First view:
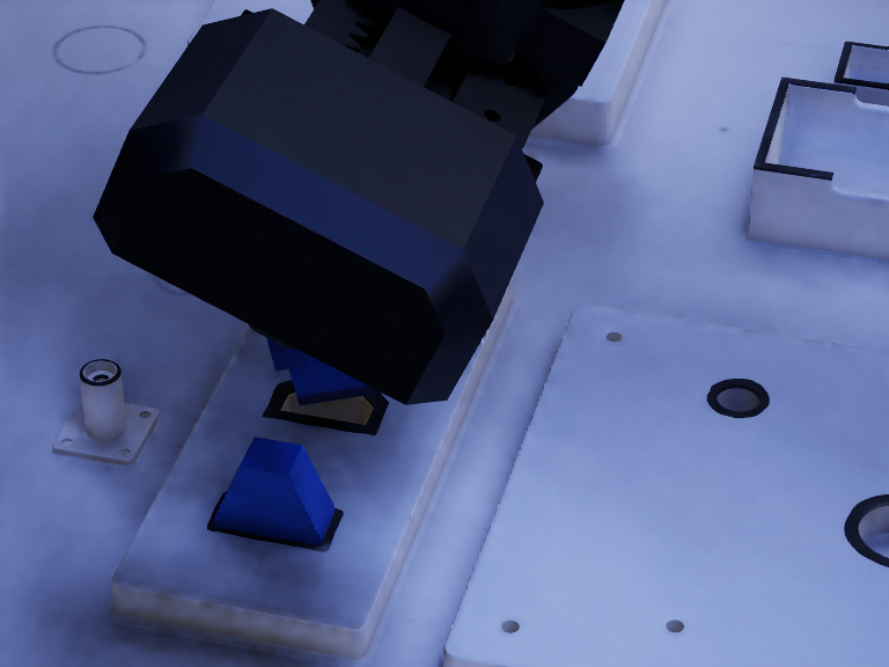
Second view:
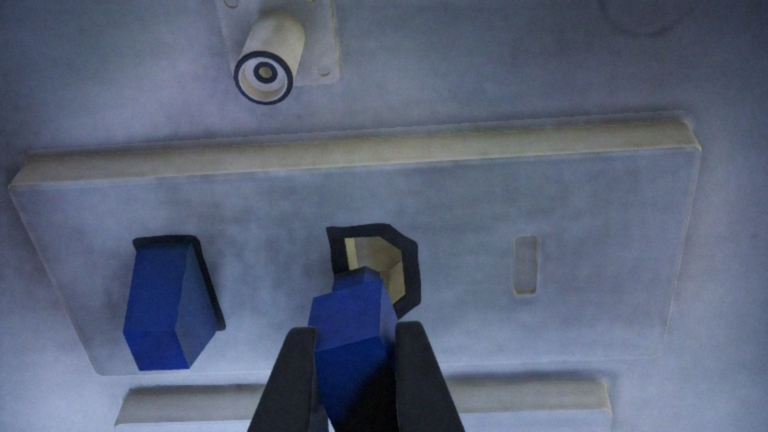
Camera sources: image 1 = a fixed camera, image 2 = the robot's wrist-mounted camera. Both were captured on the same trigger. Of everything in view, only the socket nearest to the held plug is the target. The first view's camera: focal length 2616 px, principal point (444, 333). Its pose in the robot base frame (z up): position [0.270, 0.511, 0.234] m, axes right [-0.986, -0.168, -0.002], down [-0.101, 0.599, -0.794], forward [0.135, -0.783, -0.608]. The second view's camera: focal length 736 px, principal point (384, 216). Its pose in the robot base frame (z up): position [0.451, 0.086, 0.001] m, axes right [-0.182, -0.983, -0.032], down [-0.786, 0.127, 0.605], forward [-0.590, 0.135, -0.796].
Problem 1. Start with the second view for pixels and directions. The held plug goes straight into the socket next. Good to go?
Not yet. Swing the held plug's tail end 13° further from the camera, pivoting on its leading end. Shift the held plug 3 mm nearer to the camera. Then push it straight in.
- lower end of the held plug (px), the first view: (341, 388)
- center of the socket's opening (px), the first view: (329, 403)
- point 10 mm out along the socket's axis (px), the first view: (328, 364)
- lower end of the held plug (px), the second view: (370, 307)
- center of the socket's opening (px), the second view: (375, 276)
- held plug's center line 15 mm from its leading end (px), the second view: (366, 356)
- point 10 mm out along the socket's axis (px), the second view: (372, 315)
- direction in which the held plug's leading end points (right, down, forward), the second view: [0.02, -0.42, 0.91]
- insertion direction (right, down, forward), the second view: [0.03, -0.60, 0.80]
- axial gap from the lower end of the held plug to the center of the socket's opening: 5 mm
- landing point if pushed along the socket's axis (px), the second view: (371, 287)
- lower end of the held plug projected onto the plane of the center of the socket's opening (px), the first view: (341, 408)

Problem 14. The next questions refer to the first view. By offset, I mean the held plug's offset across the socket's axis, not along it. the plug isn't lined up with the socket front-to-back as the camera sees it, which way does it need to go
back, away from the camera

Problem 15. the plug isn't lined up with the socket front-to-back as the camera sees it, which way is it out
forward, toward the camera
